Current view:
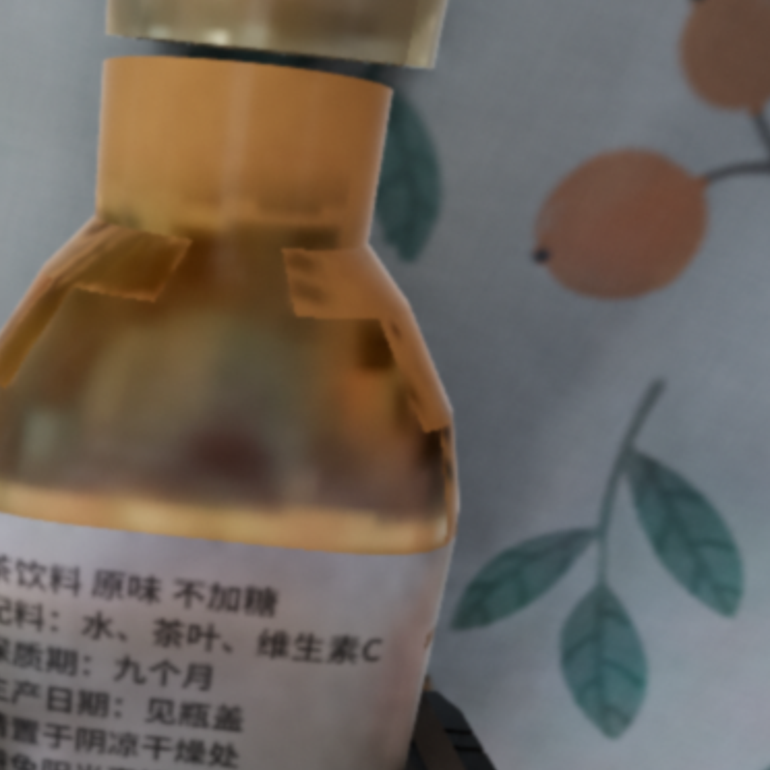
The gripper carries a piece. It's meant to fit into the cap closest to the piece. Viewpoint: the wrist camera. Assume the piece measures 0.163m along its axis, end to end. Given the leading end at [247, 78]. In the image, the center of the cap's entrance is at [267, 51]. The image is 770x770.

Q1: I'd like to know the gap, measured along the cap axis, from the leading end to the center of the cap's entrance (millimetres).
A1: 3.3 mm
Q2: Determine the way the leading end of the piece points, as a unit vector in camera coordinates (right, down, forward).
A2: [0.10, -0.96, -0.28]
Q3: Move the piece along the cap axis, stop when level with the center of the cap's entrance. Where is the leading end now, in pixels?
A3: [250, 49]
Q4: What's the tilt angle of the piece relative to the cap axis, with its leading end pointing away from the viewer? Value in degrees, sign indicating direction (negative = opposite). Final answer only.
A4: +6
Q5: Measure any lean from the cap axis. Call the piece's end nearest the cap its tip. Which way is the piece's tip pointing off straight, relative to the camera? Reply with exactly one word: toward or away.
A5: away
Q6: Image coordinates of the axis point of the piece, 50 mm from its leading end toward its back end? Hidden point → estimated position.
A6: [206, 452]
